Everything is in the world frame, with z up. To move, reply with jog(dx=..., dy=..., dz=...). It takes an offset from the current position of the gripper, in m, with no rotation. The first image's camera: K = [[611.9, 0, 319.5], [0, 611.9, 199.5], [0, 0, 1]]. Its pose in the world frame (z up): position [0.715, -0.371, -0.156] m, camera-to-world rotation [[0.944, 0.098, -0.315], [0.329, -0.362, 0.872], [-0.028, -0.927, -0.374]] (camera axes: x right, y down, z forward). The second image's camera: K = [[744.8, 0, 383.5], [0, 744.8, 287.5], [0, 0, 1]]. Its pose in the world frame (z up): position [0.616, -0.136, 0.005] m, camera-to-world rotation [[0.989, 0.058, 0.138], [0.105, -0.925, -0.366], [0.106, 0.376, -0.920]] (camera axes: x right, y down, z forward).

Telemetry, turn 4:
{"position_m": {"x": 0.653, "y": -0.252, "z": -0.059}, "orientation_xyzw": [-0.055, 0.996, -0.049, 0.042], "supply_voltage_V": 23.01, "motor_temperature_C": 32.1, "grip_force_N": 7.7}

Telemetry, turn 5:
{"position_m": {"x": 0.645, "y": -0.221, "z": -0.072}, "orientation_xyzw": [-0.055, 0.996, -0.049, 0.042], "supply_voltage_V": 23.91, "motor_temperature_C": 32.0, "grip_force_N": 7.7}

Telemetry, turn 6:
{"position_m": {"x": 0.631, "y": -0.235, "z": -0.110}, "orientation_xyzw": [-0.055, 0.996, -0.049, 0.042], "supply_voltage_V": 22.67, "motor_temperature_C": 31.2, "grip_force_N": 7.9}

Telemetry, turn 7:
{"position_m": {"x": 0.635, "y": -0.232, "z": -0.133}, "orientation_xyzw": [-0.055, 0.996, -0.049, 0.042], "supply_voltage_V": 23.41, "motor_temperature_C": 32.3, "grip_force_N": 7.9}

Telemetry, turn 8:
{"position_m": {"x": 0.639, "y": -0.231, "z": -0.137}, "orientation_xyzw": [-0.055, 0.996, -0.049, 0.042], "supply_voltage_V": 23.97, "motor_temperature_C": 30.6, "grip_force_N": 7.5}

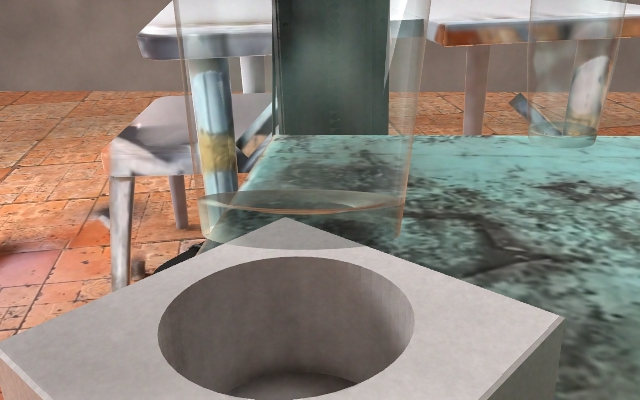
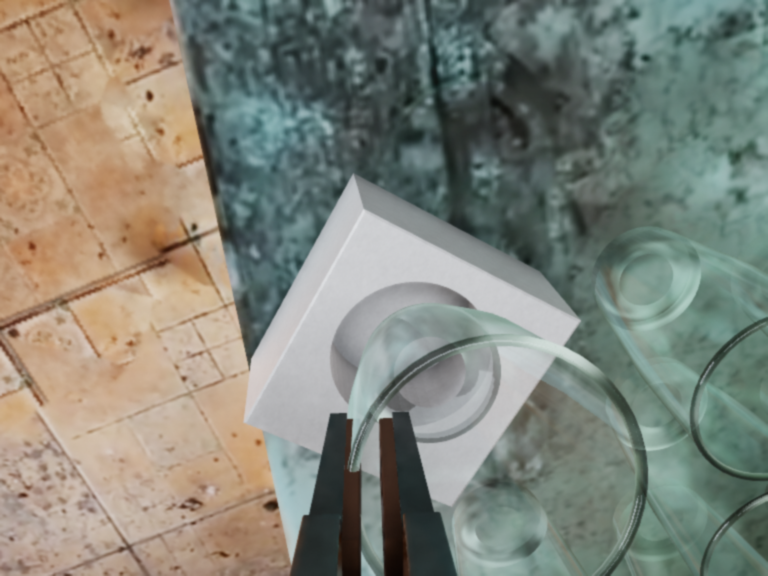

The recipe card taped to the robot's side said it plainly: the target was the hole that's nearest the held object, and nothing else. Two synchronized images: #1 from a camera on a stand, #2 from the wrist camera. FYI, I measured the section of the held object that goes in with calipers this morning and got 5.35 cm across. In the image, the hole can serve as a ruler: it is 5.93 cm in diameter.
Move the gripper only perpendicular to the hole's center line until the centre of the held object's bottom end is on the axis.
jog(dx=-0.002, dy=-0.006, dz=0.000)
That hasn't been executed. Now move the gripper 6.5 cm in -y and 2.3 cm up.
jog(dx=0.000, dy=-0.065, dz=0.023)
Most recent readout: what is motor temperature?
30.6 C
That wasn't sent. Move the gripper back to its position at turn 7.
jog(dx=-0.004, dy=-0.001, dz=0.004)
